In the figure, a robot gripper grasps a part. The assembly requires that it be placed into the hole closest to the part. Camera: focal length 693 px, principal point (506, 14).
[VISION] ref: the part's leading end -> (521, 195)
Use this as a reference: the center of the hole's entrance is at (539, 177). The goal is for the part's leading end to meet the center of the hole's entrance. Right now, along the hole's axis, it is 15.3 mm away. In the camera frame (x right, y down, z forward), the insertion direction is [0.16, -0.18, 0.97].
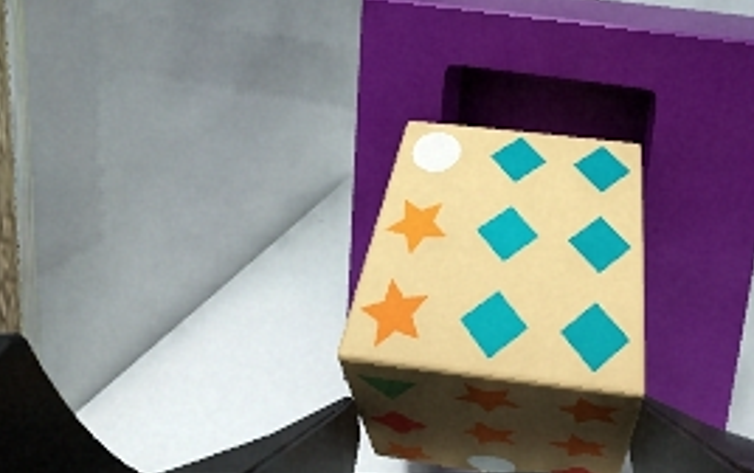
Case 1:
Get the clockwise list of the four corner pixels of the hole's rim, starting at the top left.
(444, 62), (659, 90), (632, 289), (430, 255)
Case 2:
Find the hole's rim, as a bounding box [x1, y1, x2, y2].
[430, 62, 659, 289]
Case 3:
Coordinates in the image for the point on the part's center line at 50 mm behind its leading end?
(495, 392)
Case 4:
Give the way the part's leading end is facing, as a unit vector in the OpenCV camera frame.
[0.13, -0.65, 0.75]
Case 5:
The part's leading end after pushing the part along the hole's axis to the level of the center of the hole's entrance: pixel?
(528, 173)
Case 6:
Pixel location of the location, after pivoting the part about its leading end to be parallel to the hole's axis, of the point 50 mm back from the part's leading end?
(487, 304)
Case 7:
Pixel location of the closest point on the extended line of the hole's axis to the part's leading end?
(532, 200)
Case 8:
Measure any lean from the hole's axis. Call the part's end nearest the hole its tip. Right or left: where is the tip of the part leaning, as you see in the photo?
left
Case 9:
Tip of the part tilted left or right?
Left
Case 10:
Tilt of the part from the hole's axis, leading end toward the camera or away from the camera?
Toward
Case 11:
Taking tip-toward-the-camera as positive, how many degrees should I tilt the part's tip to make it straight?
-29 degrees
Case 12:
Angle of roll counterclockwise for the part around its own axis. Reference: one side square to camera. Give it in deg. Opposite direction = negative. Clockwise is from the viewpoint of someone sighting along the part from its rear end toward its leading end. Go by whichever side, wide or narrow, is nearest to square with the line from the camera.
4
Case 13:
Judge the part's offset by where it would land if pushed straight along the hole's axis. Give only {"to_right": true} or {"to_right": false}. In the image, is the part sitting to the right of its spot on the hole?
{"to_right": false}
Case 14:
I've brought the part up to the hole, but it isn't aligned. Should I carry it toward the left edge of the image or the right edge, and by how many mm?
The right edge, 3 mm
